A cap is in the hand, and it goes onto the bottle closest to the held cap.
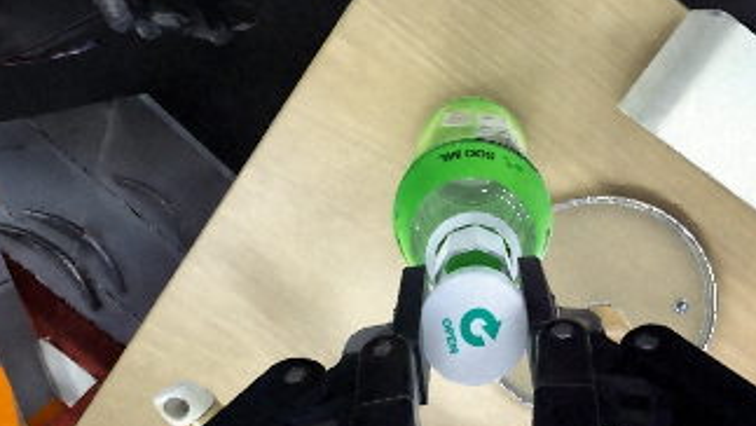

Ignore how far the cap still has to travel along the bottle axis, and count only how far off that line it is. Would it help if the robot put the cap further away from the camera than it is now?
No
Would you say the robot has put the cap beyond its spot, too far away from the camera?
Yes
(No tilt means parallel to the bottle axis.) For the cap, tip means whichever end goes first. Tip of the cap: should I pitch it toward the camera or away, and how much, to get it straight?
Toward, 20°
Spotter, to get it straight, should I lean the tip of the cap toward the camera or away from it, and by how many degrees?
Toward the camera, 20°
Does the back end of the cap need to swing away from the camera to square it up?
Yes
